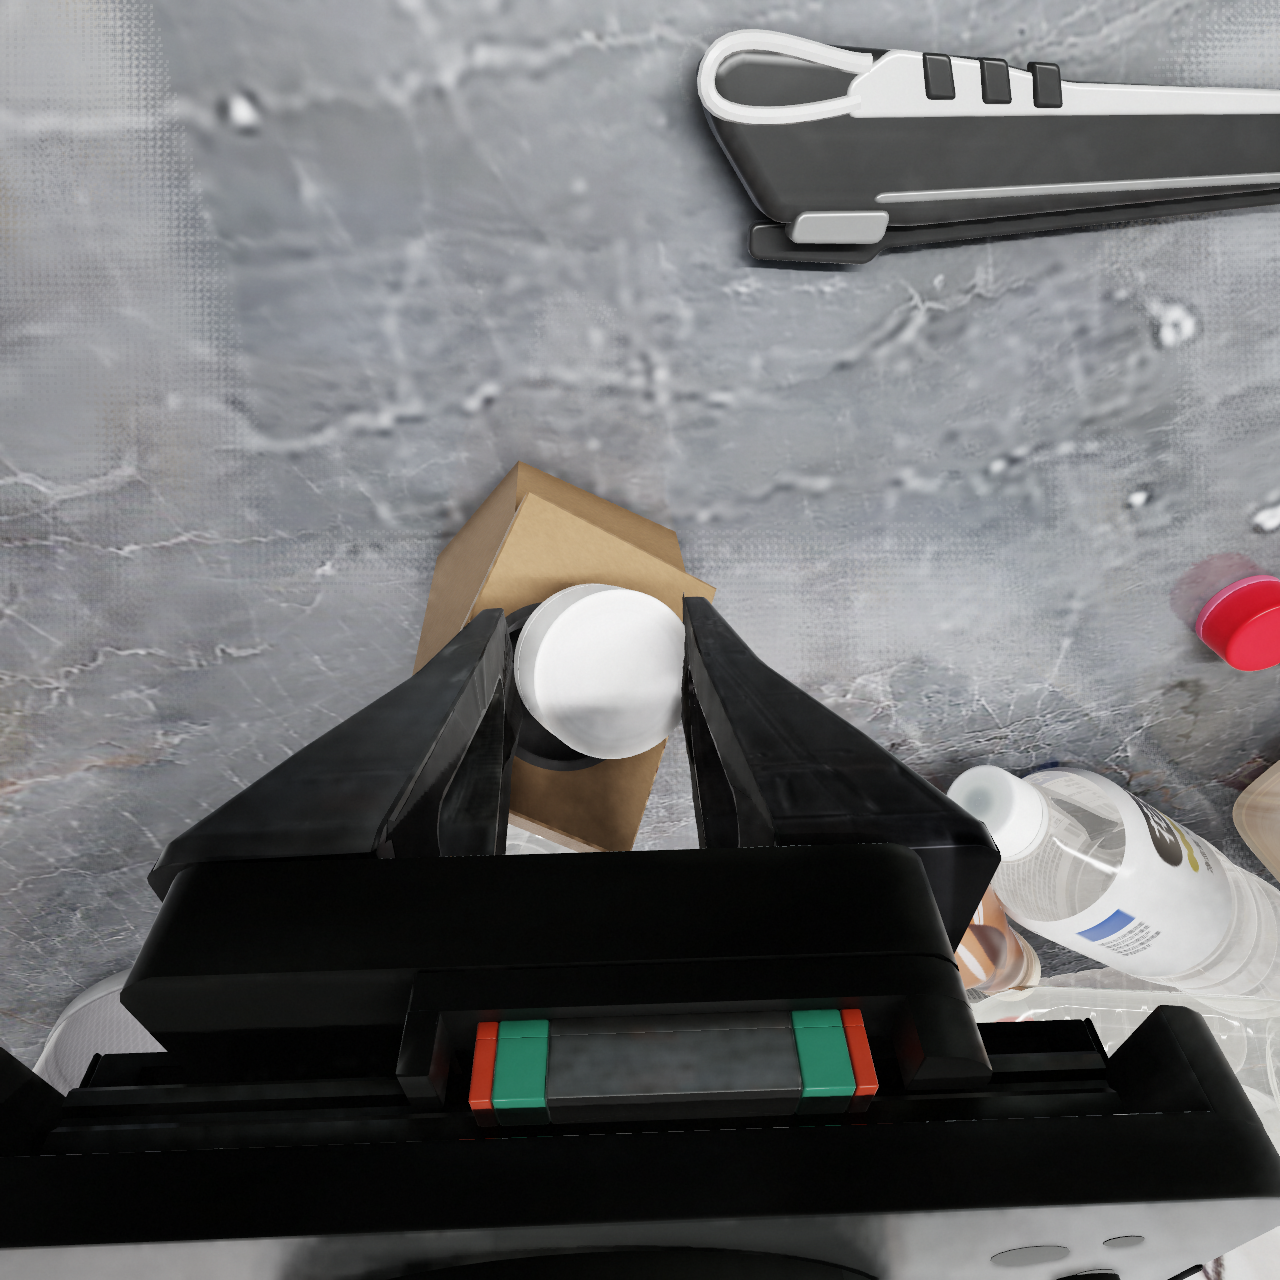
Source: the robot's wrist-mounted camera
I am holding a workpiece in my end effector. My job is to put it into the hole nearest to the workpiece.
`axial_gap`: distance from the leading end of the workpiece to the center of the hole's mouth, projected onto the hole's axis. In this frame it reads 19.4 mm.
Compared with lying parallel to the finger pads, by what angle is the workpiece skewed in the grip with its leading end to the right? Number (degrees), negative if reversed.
-19

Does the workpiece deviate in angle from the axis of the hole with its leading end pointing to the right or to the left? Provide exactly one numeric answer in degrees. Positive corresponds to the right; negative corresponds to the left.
0

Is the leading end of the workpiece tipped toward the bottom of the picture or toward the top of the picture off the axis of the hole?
Up
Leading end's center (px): (591, 662)
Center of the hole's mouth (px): (562, 683)
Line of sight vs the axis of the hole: 22°
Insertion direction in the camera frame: [-0.38, 0.28, 0.88]
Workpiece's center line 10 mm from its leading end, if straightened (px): (609, 648)
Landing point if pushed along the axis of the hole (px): (562, 685)
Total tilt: 23°
